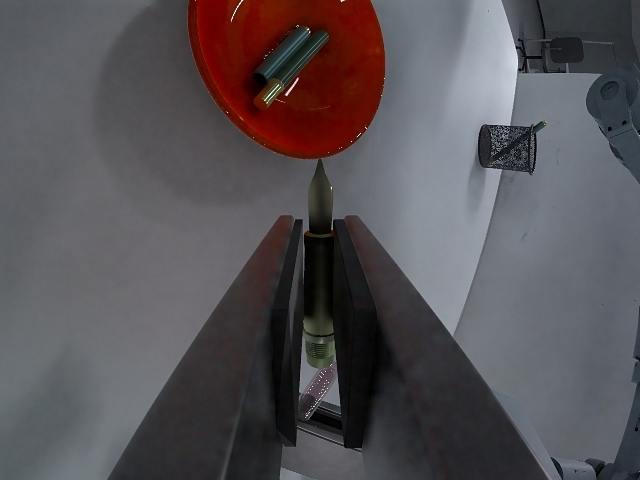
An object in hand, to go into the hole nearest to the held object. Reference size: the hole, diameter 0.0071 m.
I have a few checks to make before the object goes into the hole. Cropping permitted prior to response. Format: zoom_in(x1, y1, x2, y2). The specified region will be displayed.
zoom_in(270, 340, 390, 460)
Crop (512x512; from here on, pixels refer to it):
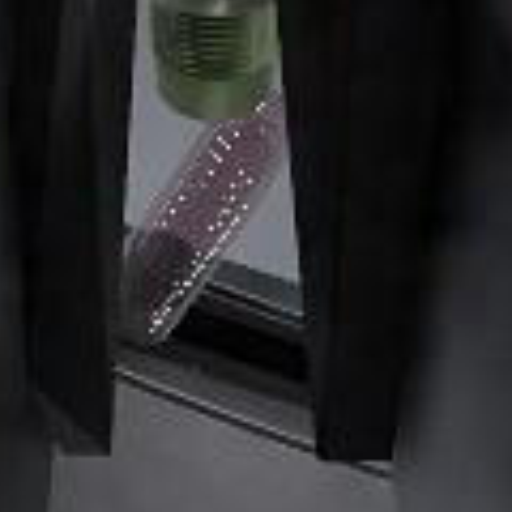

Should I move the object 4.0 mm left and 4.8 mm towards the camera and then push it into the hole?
No. Tilt the object's tail end 24° right and 4° towards the camera, pivoting on its leading end. Then make that move, and push it straight in.

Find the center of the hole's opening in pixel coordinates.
[214, 89]

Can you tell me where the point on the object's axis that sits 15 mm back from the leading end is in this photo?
[189, 226]

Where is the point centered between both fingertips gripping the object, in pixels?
[40, 372]

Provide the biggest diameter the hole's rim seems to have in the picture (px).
98

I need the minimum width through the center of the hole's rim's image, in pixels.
57

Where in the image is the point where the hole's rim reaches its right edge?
[264, 90]

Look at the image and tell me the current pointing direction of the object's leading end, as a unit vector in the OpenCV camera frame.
[0.41, -0.85, -0.32]

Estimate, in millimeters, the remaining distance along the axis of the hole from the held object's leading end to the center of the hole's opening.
5.6 mm

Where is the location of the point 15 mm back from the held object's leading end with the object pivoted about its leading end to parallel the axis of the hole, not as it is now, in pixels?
[263, 247]

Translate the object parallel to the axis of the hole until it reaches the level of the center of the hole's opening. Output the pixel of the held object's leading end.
[268, 52]
